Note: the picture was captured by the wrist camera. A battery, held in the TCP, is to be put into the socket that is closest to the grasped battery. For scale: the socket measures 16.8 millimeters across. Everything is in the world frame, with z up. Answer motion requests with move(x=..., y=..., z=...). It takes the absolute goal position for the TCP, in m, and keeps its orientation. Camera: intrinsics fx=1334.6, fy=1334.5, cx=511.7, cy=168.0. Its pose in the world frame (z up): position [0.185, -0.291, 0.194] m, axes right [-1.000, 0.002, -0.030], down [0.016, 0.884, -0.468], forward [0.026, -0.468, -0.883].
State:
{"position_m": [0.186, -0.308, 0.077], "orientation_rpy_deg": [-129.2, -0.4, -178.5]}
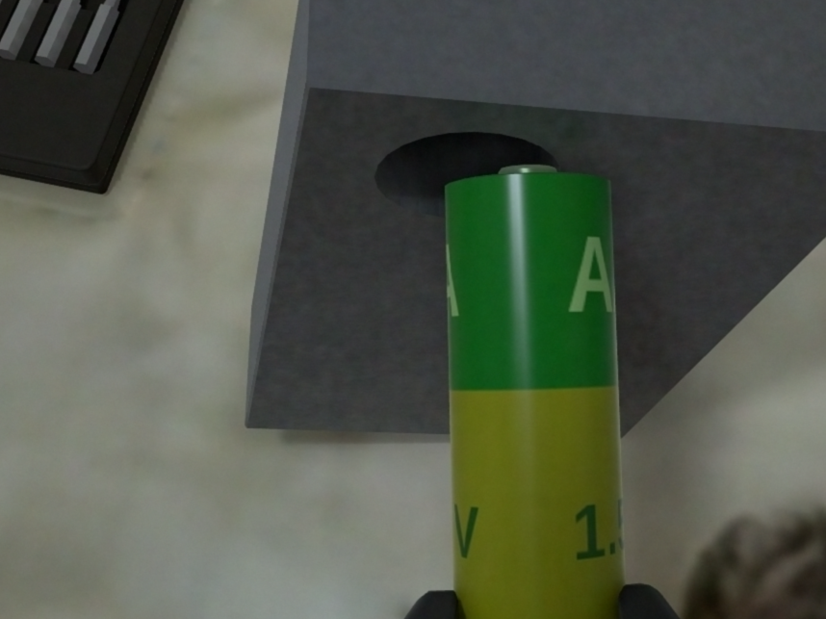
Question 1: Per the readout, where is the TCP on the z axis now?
0.077 m
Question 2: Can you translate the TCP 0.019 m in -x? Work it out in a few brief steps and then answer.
Now at [0.186, -0.308, 0.077]
Move by [-0.019, 0.000, 0.000]
x: 0.186 - 0.019 = 0.167
y: -0.308 + 0.000 = -0.308
z: 0.077 + 0.000 = 0.077
=> move(x=0.167, y=-0.308, z=0.077)
